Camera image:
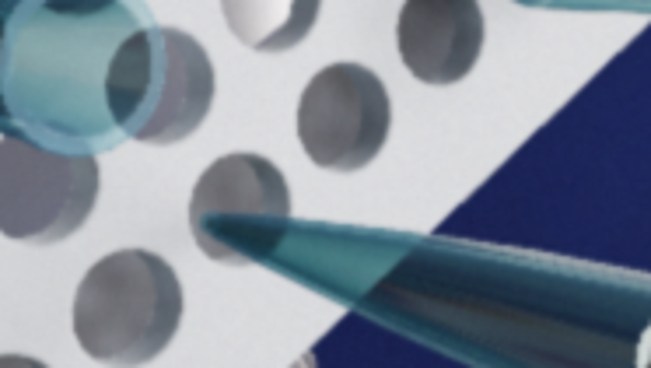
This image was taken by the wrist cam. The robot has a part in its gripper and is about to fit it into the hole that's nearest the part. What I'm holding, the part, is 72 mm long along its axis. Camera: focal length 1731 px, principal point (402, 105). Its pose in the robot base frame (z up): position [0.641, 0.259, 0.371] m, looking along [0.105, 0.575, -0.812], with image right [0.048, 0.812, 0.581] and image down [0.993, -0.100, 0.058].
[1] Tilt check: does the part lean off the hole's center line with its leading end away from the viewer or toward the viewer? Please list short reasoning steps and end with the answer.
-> Leading end at (210, 222)
30 mm back along its center line: (440, 292)
If it were straight, that would be at (484, 286)
The difference has a component of 39.5 px toward the viewer
At about 14.67 px/mm, that's 39.5 / 14.67 = 2.7 mm
Its back end leans asin(2.7 / 30) = 5° that way, so its leading end points away from the viewer
Answer: away
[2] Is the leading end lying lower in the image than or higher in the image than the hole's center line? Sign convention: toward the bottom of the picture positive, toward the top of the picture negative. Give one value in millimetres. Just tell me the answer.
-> 1.3
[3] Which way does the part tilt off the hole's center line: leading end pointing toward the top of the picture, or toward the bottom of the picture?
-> up
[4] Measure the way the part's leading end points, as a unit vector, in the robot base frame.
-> [0.00, 0.09, -1.00]
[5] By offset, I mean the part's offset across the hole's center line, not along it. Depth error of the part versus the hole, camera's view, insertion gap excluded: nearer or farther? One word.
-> nearer
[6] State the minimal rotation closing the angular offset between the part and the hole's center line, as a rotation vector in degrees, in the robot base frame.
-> [-5, 0, 0]
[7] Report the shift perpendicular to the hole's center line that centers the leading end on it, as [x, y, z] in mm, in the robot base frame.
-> [-0.5, 2.6, 0.0]
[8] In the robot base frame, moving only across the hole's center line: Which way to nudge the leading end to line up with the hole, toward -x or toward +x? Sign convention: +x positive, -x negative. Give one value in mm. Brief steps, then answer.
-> Move toward the bottom of the picture ≈ -1.3 mm, along [0.95, -0.32, 0.00]
Move away from the viewer ≈ 2.3 mm, along [0.32, 0.95, 0.00]
x: -1.3 × 0.95 + 2.3 × 0.32 = -0.5 mm
Answer: -0.5
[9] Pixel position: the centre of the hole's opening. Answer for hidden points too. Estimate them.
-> (240, 209)
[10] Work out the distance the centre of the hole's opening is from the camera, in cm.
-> 12.0 cm
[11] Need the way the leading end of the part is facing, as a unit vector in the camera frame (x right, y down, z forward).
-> [-0.50, -0.06, 0.86]
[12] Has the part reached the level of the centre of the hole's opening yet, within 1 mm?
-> yes
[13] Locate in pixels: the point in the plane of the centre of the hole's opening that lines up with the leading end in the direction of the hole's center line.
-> (208, 222)
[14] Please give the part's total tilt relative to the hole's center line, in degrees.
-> 5
